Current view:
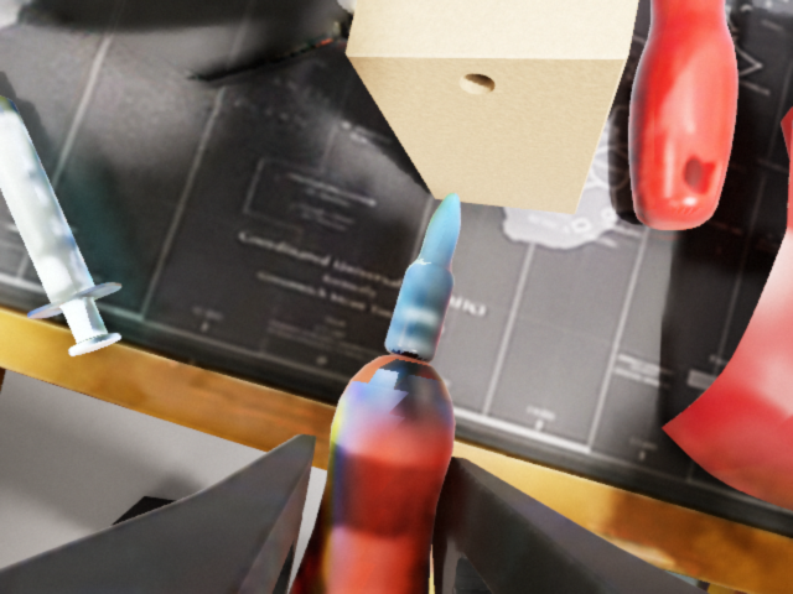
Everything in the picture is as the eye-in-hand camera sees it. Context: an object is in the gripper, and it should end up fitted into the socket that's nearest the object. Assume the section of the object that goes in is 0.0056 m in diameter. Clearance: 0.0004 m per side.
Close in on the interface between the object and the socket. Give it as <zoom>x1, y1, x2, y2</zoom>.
<zoom>320, 0, 770, 450</zoom>
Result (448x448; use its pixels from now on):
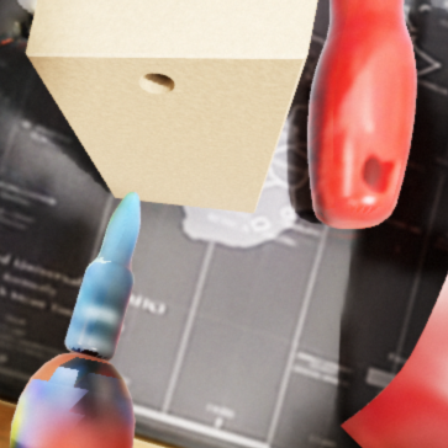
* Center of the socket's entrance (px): [156, 83]
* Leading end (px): [133, 192]
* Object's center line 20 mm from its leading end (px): [108, 302]
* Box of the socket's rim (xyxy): [138, 73, 174, 93]
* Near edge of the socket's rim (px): [158, 73]
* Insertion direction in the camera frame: [0.20, -0.98, 0.06]
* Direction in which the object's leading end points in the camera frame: [0.23, -0.96, 0.19]
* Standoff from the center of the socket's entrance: 20.3 mm
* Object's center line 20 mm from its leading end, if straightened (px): [110, 304]

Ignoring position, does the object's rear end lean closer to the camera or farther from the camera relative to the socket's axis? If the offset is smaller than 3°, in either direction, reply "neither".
Closer

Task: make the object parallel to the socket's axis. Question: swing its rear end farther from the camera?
Yes

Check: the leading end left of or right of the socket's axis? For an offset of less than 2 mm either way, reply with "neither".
neither
